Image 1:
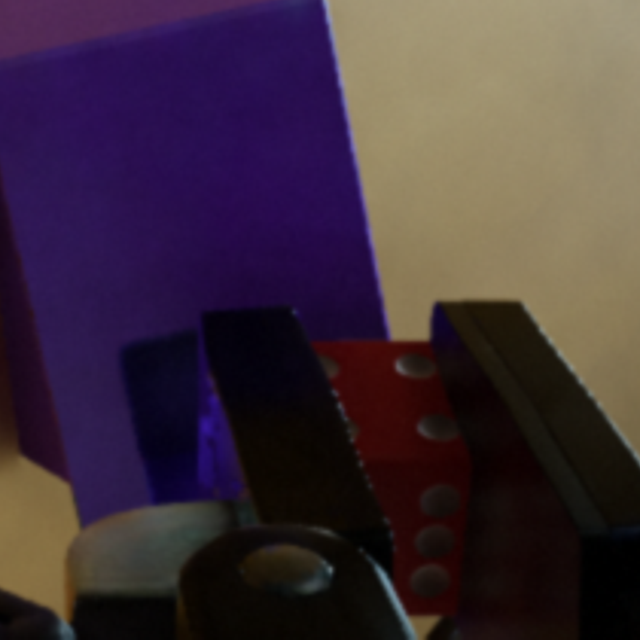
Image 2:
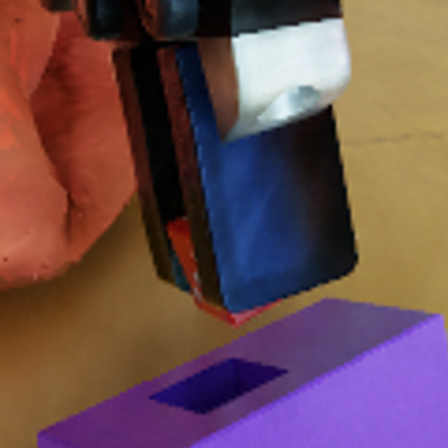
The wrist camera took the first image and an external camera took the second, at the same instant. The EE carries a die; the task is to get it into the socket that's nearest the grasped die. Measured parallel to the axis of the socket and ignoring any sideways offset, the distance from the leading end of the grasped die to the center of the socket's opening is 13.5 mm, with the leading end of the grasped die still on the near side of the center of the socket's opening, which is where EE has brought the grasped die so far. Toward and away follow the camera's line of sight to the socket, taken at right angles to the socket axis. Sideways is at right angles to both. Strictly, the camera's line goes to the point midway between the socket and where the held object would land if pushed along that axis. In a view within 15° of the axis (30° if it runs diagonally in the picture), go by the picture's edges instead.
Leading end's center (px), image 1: [345, 414]
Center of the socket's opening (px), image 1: [224, 409]
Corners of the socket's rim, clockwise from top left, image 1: [115, 345], [297, 306], [330, 472], [152, 510]
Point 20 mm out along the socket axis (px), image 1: [261, 527]
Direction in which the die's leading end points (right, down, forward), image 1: [-0.02, -0.41, 0.91]
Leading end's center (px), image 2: [259, 294]
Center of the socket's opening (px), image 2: [218, 384]
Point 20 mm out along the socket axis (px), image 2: [194, 257]
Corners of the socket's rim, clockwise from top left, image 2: [145, 397], [230, 357], [290, 370], [204, 415]
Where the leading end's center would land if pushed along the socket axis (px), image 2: [275, 380]
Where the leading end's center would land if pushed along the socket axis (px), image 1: [313, 342]
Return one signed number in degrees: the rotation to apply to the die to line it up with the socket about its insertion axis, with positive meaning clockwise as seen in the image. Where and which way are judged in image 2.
-13
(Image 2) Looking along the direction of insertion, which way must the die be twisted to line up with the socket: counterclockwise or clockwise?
counterclockwise
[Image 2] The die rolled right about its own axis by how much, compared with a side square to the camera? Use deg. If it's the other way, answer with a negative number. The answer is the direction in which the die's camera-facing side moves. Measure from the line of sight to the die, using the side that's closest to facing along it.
17
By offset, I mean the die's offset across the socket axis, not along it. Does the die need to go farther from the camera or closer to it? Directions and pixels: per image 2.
Farther from the camera, by 4.9 mm.
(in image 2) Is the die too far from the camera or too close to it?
Too close to the camera, by 4.9 mm.
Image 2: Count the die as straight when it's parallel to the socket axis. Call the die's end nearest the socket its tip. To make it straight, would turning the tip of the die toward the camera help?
Yes
